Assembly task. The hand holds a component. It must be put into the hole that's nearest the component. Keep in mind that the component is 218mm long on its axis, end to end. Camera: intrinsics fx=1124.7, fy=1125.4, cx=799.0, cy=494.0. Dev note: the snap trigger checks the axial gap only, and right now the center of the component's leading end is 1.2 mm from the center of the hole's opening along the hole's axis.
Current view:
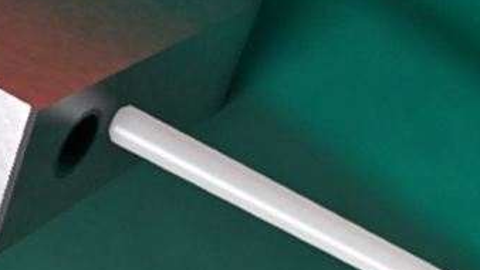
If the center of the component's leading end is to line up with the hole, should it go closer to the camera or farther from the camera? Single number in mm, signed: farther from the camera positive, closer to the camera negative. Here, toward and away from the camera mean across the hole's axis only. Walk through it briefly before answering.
Leading end at (116, 120), hole at (78, 143)
Gap along the axis ≈ 1.2 mm
Pushed straight in, it lands at (105, 114)
Its miss has a component of 9.5 px farther from the camera
Scale that way ≈ 3.09 px/mm
Offset = 9.5 / 3.09 = 3.1 mm
=> -3.1

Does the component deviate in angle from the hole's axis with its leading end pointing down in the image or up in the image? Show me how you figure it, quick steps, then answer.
Leading end at (116, 120)
20 mm back along its center line: (290, 211)
If it were straight, that would be at (286, 217)
The difference has a component of 7.3 px up in the image
At about 8.31 px/mm, that's 7.3 / 8.31 = 0.9 mm
Its rear end leans asin(0.9 / 20) = 3° that way, so its leading end points down in the image
=> Down

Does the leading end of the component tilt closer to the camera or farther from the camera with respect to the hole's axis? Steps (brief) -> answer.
Leading end at (116, 120)
20 mm back along its center line: (290, 211)
If it were straight, that would be at (286, 217)
The difference has a component of 1.7 px farther from the camera
At about 1.4 px/mm, that's 1.7 / 1.4 = 1.2 mm
Its rear end leans asin(1.2 / 20) = 3° that way, so its leading end points closer to the camera
=> Closer
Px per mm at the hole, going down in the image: 9.0
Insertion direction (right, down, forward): [-0.82, -0.47, -0.32]
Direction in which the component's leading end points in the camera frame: [-0.82, -0.42, -0.38]
